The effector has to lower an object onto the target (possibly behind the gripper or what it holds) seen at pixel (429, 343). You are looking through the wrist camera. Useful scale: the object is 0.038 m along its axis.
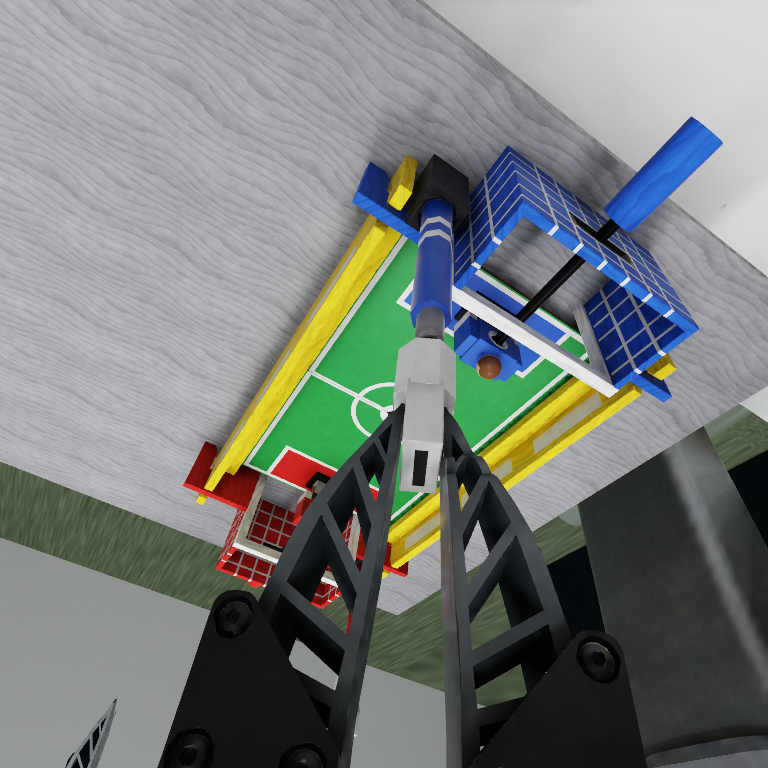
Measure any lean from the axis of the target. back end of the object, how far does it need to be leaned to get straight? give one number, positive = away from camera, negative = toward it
-4°
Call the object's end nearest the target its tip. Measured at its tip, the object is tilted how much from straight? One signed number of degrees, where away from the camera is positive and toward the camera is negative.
-4°
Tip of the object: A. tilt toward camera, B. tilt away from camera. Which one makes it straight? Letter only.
B
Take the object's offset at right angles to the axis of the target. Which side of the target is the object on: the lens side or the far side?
the far side
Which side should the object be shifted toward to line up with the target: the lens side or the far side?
the lens side
